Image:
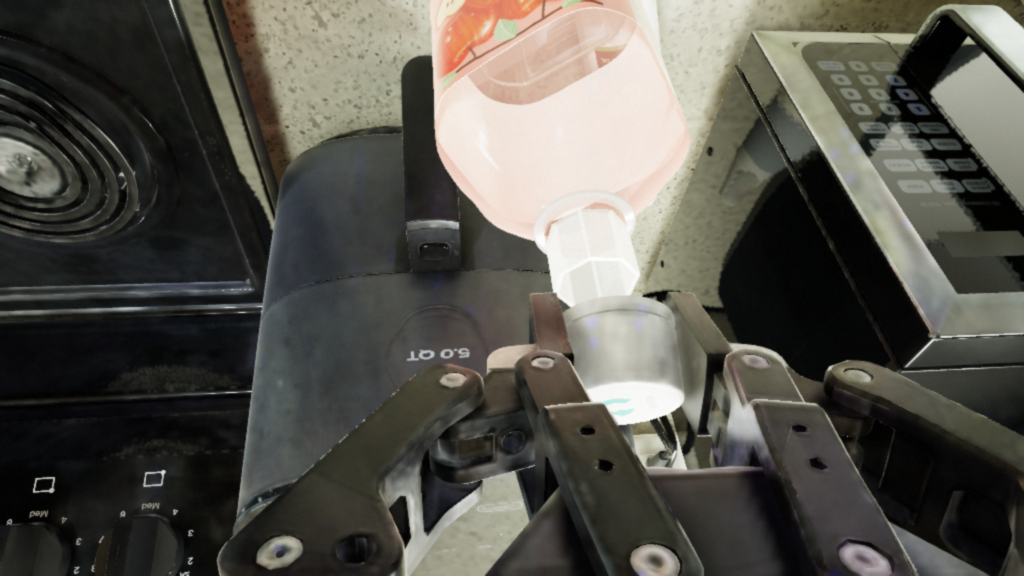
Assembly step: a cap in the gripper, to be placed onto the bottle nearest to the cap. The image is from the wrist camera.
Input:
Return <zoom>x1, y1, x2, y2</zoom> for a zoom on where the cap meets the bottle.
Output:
<zoom>440, 210, 720, 490</zoom>
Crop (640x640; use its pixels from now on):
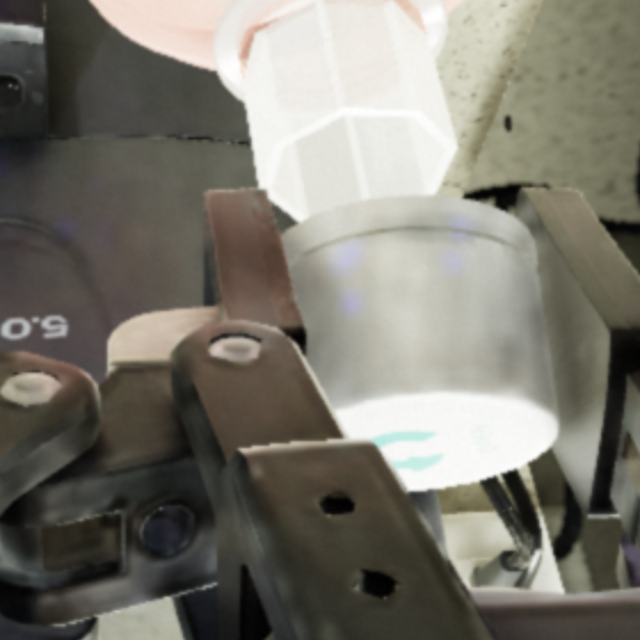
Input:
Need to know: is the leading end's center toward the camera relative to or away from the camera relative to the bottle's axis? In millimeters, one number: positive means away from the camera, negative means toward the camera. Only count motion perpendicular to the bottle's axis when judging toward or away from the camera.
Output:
-10
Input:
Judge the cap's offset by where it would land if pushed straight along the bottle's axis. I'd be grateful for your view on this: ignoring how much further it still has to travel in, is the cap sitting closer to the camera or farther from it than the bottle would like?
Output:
closer
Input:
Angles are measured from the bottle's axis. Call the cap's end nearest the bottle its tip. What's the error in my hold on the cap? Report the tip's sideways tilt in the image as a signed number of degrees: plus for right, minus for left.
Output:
5.5°
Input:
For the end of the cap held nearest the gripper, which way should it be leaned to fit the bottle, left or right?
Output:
right
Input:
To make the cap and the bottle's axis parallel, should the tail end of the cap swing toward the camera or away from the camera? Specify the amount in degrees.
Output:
toward, 4.9 deg
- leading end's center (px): (397, 259)
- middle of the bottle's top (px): (357, 169)
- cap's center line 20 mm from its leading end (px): (416, 421)
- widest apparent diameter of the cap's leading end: 272 px
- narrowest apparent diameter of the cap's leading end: 125 px
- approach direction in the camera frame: [-0.10, -0.79, 0.60]
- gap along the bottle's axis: 21 mm
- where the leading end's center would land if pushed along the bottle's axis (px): (364, 119)
